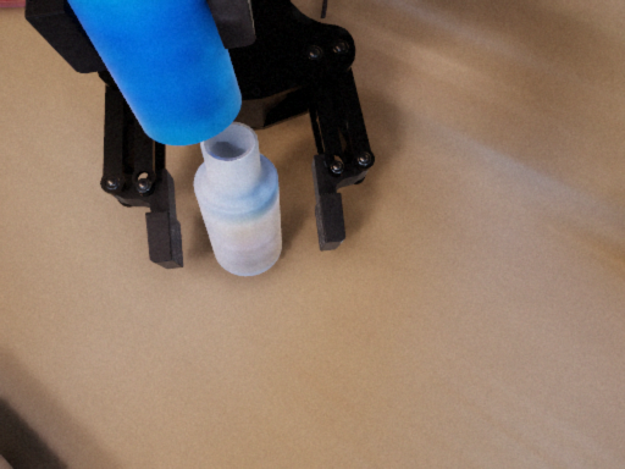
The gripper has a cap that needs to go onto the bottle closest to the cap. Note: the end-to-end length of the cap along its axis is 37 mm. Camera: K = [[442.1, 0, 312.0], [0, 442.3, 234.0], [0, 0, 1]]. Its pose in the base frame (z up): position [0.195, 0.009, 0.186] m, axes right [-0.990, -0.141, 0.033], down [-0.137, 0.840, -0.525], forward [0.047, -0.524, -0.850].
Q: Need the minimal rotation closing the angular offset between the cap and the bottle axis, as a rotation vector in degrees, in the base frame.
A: [1, -7, 0]
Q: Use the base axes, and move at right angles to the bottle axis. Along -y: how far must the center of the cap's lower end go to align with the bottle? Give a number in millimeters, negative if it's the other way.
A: 3
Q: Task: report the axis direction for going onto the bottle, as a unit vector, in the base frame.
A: [0.00, 0.00, -1.00]
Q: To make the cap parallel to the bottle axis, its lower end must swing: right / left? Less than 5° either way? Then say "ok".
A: left
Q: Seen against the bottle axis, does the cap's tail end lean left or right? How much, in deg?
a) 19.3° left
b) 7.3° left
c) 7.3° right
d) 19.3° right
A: b
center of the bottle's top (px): [229, 142]
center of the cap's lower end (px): [190, 107]
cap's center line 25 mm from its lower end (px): [150, 13]
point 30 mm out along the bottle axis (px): [212, 47]
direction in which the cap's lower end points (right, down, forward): [0.10, 0.52, 0.85]
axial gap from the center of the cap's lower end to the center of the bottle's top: 14 mm
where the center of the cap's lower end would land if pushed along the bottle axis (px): [200, 145]
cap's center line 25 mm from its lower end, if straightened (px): [166, 12]
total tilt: 7.5°
